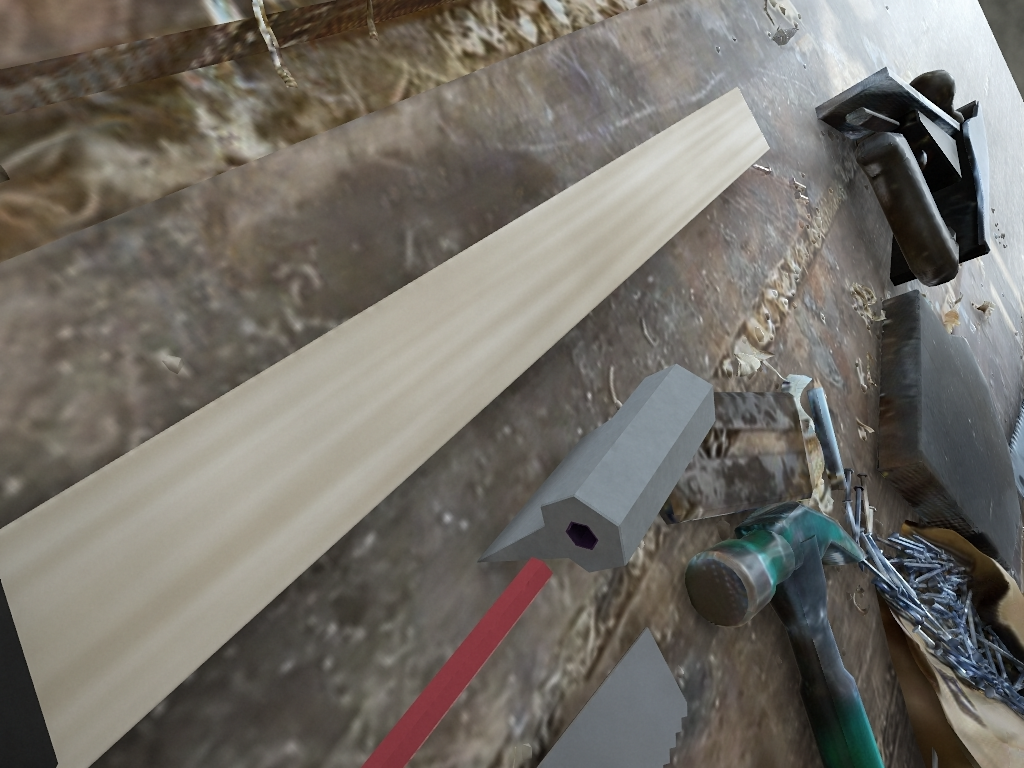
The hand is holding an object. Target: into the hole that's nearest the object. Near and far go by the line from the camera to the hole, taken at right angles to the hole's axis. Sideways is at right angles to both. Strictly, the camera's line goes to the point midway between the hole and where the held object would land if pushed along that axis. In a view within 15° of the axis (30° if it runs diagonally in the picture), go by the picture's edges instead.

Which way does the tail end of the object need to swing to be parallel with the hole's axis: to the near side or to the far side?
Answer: Near side

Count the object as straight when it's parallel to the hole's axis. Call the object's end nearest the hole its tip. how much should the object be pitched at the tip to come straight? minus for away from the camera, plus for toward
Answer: -7°

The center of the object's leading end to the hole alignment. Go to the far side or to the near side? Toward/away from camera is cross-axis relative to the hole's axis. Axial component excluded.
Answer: Near side

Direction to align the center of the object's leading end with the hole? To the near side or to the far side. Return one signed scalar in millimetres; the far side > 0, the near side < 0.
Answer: -2

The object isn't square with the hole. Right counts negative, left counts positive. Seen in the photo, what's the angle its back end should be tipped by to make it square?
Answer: -2°

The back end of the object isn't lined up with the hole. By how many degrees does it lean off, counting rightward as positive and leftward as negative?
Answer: -2°

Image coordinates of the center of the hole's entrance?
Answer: x=581, y=535

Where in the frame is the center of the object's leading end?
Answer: x=540, y=568

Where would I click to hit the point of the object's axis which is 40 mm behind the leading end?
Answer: x=404, y=740

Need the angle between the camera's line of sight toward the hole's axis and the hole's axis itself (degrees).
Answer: 52°

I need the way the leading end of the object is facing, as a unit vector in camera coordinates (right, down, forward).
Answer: [0.59, -0.55, 0.59]

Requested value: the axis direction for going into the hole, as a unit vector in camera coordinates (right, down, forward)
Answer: [0.54, -0.49, 0.69]

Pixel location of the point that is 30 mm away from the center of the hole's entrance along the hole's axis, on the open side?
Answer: x=504, y=644

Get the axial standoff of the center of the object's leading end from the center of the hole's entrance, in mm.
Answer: 11 mm

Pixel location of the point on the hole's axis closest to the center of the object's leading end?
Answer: x=554, y=573

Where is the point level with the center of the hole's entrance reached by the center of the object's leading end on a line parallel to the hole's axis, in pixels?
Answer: x=568, y=531

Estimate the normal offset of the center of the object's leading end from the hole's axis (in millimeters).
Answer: 3 mm

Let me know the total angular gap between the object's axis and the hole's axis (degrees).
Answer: 7°
